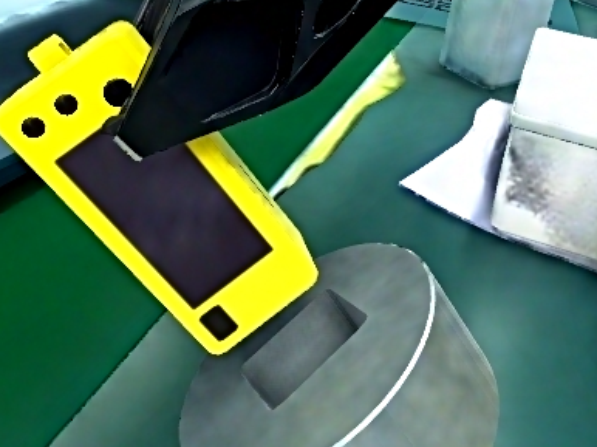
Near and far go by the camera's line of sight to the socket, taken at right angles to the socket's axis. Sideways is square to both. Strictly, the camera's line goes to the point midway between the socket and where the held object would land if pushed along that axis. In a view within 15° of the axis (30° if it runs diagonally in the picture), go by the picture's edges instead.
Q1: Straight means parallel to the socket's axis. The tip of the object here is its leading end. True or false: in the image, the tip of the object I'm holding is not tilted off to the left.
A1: True
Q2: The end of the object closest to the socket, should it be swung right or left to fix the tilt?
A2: It should be swung left.
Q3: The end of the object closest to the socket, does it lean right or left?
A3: It leans right.
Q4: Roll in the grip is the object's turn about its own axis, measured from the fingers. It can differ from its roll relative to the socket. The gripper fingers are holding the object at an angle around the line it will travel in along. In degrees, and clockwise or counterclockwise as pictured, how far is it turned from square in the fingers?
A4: 14 degrees, clockwise
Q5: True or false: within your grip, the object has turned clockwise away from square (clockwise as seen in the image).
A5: True
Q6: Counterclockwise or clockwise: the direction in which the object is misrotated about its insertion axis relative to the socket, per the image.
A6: clockwise
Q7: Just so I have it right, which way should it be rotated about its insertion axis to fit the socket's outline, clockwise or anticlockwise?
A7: Anticlockwise
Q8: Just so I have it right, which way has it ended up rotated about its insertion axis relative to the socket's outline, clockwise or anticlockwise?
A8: Clockwise
